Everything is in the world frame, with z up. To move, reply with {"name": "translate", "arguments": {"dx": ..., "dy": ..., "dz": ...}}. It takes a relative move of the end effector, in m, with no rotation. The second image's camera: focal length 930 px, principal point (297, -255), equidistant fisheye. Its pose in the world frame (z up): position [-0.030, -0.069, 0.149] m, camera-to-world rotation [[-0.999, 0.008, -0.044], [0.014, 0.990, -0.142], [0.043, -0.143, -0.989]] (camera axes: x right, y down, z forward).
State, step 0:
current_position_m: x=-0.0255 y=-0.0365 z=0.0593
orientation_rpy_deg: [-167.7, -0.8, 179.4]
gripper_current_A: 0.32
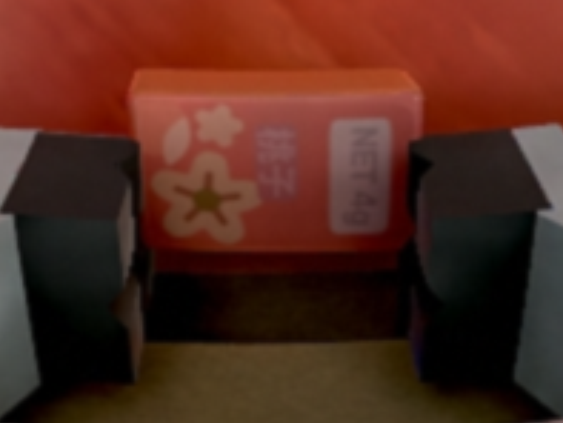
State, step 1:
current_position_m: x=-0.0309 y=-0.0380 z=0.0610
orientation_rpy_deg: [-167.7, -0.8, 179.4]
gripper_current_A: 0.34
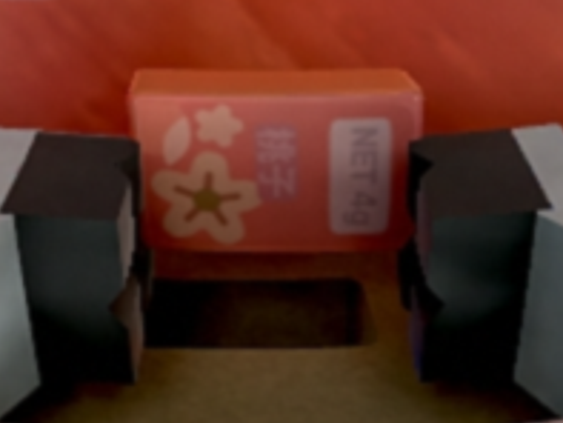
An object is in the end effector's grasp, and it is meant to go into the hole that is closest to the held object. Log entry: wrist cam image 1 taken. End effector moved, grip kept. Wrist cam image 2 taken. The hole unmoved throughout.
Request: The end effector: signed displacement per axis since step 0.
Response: x=-0.0054 y=-0.0015 z=0.0017
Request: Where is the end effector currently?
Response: x=-0.0309 y=-0.0380 z=0.0610
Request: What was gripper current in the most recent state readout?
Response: 0.34 A
